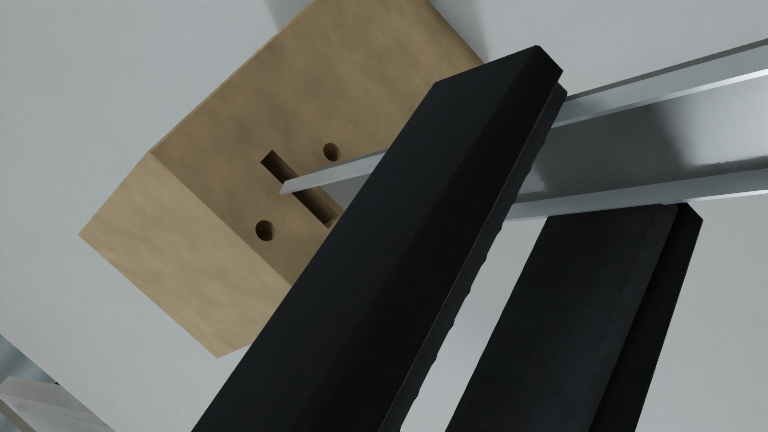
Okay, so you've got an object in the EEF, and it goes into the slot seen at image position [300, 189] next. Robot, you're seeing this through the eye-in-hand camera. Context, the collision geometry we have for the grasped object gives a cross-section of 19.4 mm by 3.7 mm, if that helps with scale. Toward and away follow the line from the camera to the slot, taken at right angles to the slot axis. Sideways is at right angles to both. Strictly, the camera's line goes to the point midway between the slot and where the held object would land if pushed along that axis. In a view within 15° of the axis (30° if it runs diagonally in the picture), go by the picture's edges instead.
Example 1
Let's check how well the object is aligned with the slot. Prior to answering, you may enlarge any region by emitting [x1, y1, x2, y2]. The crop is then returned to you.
[220, 110, 450, 340]
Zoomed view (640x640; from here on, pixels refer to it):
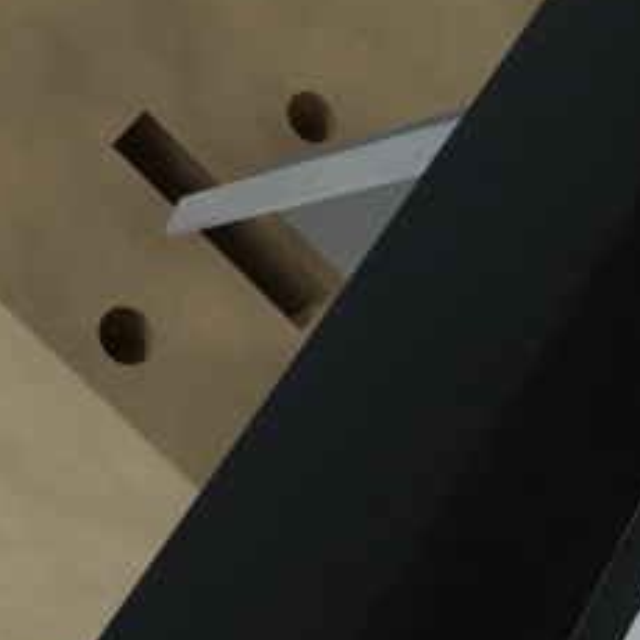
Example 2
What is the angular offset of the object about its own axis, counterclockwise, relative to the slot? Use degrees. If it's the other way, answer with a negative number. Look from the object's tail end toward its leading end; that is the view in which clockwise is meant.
+17
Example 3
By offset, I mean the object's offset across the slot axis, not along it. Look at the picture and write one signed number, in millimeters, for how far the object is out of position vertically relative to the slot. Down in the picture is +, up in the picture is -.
+6 mm
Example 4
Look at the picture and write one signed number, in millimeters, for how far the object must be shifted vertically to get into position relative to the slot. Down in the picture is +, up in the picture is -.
-6 mm
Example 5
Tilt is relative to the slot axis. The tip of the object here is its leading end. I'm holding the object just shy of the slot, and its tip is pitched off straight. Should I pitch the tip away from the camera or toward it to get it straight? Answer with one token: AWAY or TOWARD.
TOWARD
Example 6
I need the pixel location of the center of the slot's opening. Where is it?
(223, 221)
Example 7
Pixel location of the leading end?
(281, 276)
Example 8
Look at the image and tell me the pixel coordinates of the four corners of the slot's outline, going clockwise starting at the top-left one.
(145, 109), (330, 293), (301, 331), (111, 145)
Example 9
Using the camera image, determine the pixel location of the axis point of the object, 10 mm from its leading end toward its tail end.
(348, 263)
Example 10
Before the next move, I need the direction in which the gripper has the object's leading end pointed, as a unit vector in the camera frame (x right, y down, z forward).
[-0.54, 0.08, 0.84]
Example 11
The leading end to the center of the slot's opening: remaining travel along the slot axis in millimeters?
5 mm
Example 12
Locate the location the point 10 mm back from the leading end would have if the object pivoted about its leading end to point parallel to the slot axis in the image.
(351, 230)
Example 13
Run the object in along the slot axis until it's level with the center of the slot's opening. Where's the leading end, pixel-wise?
(247, 298)
